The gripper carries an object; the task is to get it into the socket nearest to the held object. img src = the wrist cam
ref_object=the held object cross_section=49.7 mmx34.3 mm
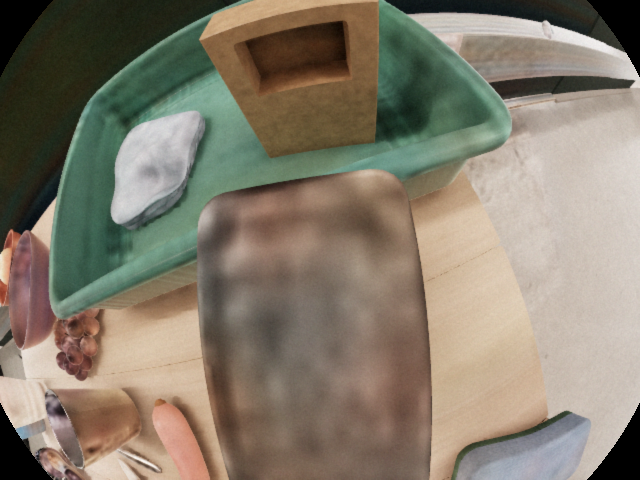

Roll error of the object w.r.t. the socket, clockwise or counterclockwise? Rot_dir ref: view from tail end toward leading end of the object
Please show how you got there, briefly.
Across its leading end, its midline runs from (235, 215) to (380, 194)
Matched to the socket, that would run from (236, 216) to (381, 193)
So it's rolled about 2° clockwise
Answer: Clockwise

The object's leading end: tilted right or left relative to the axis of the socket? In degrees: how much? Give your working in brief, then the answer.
Leading end at (305, 204)
50 mm back along its center line: (323, 383)
If it were straight, that would be at (319, 384)
The difference has a component of 3.7 px right
At about 3.82 px/mm, that's 3.7 / 3.82 = 1.0 mm
Its tail end leans asin(1.0 / 50) = 1° that way, so its leading end points left
Answer: 1° left

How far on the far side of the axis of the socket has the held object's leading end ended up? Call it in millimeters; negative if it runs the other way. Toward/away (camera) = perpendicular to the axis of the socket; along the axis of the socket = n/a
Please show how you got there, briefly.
Leading end at (305, 204), socket at (296, 60)
Gap along the axis ≈ 80.1 mm
Pushed straight in, it lands at (296, 52)
Its miss has a component of 7.2 px to the near side
Scale that way ≈ 1.64 px/mm
Offset = 7.2 / 1.64 = 4.4 mm
Answer: -4.4

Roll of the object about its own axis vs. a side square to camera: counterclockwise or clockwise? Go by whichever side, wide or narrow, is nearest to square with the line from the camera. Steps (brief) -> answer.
Across its leading end, its midline runs from (235, 215) to (380, 194)
Square to the camera, that would run from (231, 211) to (379, 198)
So it's rolled about 8° counterclockwise
Answer: Counterclockwise

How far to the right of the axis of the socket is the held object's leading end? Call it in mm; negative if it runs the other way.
0.3
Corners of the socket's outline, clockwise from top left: (231, 44), (347, 20), (352, 79), (257, 96)
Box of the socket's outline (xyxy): [231, 20, 352, 96]
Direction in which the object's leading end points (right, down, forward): [-0.10, -0.96, 0.26]
